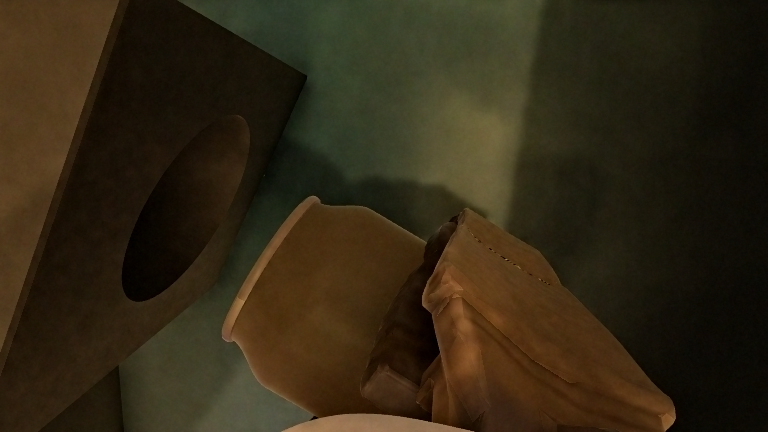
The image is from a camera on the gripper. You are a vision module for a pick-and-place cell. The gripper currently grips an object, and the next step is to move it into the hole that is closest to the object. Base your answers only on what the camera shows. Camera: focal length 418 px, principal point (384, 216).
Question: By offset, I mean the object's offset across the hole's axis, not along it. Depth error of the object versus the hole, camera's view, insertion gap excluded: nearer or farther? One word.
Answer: farther
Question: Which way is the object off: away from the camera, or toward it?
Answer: away
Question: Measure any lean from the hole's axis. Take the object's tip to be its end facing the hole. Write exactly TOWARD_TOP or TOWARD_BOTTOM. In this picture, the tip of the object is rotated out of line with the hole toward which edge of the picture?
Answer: TOWARD_TOP
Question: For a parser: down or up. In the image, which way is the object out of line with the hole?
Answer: down
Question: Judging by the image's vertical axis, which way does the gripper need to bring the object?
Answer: Up
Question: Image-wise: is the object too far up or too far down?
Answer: Too far down
